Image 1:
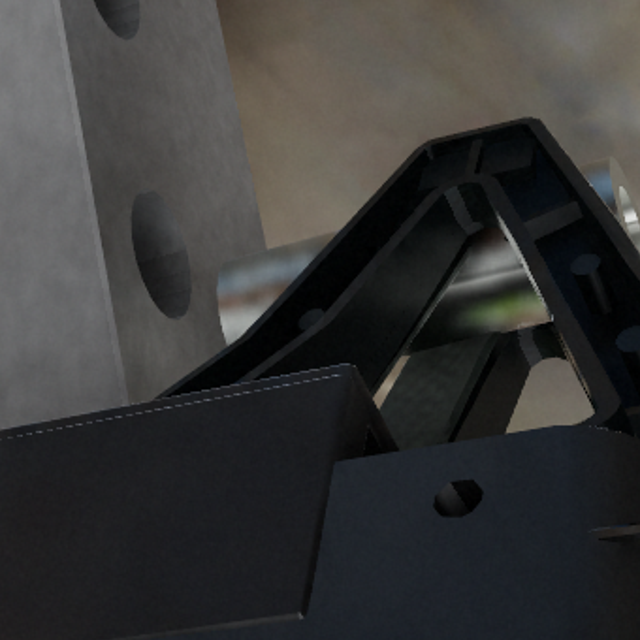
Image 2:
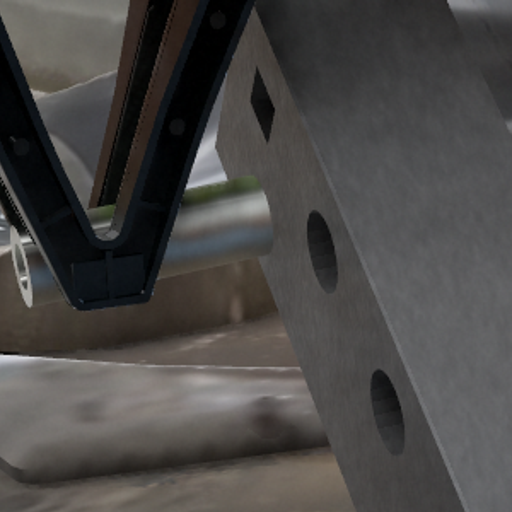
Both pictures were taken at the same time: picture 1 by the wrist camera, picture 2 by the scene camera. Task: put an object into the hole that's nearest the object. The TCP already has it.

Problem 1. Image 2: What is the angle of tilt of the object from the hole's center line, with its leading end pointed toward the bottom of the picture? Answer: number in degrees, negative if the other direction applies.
-0.7

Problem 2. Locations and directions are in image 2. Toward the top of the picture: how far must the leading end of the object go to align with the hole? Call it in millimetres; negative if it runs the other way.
-8.4

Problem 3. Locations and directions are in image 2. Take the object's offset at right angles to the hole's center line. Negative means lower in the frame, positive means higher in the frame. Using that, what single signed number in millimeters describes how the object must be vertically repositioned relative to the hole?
-8.4 mm

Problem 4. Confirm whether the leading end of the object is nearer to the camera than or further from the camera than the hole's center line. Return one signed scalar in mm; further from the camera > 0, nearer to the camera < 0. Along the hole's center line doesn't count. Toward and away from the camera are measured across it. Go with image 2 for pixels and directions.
4.9

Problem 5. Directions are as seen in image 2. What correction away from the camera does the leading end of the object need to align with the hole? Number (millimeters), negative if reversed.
-4.9
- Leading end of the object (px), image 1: (245, 324)
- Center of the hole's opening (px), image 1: (161, 253)
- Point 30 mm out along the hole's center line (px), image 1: (418, 184)
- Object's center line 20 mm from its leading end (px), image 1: (422, 279)
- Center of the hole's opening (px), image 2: (322, 252)
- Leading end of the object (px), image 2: (259, 215)
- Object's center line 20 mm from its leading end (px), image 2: (147, 239)
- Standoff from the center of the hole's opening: 8.1 mm
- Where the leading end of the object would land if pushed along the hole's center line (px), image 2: (303, 206)
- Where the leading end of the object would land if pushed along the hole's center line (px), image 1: (177, 341)

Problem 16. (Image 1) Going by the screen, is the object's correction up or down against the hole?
The correction is up on the screen.

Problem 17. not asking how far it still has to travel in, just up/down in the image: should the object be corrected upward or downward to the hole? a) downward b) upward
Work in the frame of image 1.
b
